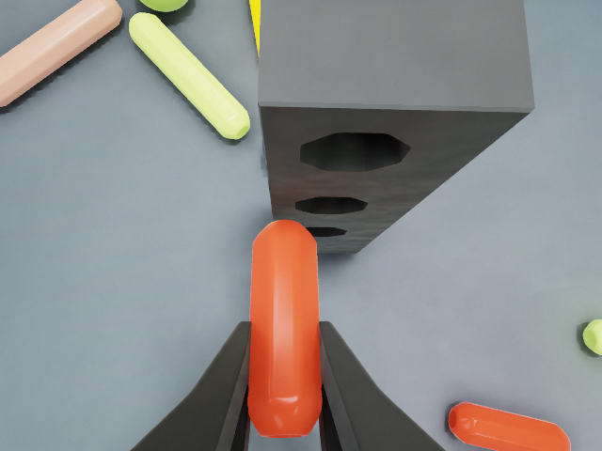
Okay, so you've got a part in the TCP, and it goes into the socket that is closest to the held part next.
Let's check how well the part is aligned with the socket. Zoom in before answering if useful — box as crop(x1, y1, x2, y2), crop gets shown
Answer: crop(120, 81, 490, 451)
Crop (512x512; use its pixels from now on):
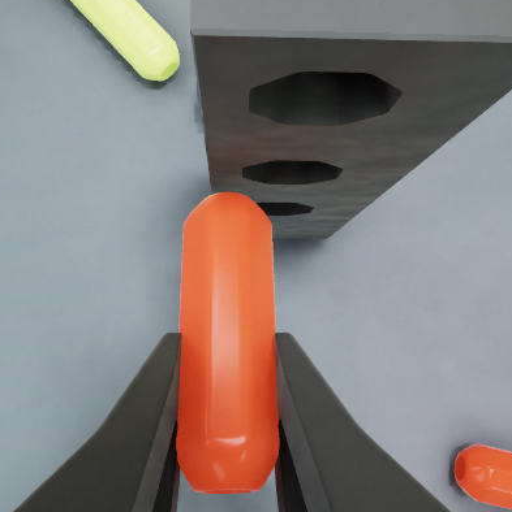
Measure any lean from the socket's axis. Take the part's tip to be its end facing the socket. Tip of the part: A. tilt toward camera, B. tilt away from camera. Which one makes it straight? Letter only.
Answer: A
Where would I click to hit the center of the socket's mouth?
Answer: (291, 173)
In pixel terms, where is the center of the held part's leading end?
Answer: (227, 204)
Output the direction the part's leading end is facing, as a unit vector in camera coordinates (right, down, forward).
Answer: [-0.02, -0.87, 0.50]
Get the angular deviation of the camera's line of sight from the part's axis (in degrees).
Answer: 61°
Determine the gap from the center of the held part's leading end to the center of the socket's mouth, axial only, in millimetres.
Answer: 6.9 mm
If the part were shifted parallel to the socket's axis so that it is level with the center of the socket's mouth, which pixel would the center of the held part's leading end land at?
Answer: (228, 172)
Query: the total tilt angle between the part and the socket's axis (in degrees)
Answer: 19°
